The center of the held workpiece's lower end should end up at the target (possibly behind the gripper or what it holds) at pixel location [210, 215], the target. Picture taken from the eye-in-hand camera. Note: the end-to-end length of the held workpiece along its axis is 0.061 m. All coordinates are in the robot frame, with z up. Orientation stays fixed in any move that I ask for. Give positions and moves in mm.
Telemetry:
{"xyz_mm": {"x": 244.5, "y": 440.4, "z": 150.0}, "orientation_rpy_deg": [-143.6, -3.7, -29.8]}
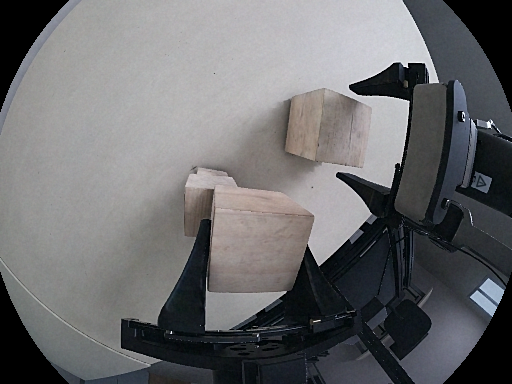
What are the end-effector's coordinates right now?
{"x": 244.5, "y": 440.4, "z": 150.0}
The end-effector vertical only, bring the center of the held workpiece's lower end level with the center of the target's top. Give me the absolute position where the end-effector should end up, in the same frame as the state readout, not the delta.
{"x": 244.5, "y": 440.4, "z": 143.2}
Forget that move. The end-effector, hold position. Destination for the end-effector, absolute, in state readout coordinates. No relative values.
{"x": 244.5, "y": 440.4, "z": 150.0}
